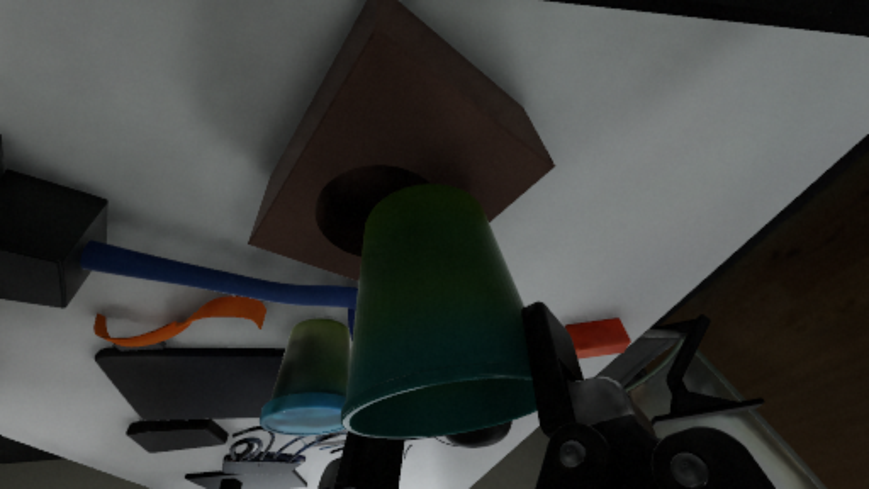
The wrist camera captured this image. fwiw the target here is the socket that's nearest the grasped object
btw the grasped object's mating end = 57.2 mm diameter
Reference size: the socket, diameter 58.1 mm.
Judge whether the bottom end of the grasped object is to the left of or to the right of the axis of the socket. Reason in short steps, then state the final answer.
Leading end at (425, 225), socket at (381, 218)
Gap along the axis ≈ 9.2 mm
Pushed straight in, it lands at (423, 211)
Its miss has a component of 42.5 px to the right
Scale that way ≈ 2.21 px/mm
Offset = 42.5 / 2.21 = 19.2 mm
Answer: Right
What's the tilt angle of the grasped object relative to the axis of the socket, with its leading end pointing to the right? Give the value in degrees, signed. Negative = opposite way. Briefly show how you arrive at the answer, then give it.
Leading end at (425, 225)
50 mm back along its center line: (441, 332)
If it were straight, that would be at (437, 328)
The difference has a component of 3.8 px to the right
At about 2.87 px/mm, that's 3.8 / 2.87 = 1.3 mm
Its back end leans asin(1.3 / 50) = 1° that way, so its leading end points to the left
Answer: -1
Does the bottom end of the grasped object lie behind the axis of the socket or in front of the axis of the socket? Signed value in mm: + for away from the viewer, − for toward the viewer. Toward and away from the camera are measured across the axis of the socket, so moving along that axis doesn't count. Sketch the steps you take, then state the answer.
Leading end at (425, 225), socket at (381, 218)
Gap along the axis ≈ 9.2 mm
Pushed straight in, it lands at (423, 211)
Its miss has a component of 4.4 px toward the viewer
Scale that way ≈ 1.6 px/mm
Offset = 4.4 / 1.6 = 2.8 mm
Answer: -2.8
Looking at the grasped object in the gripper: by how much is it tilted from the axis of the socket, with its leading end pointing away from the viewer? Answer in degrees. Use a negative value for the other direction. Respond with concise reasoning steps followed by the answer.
Leading end at (425, 225)
50 mm back along its center line: (441, 332)
If it were straight, that would be at (437, 328)
The difference has a component of 4.3 px away from the viewer
At about 1.4 px/mm, that's 4.3 / 1.4 = 3.1 mm
Its back end leans asin(3.1 / 50) = 4° that way, so its leading end points toward the viewer
Answer: -4
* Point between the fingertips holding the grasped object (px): (456, 342)
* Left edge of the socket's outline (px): (316, 221)
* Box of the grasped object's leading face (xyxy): [365, 181, 483, 260]
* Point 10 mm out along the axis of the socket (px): (381, 234)
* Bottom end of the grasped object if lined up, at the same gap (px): (381, 232)
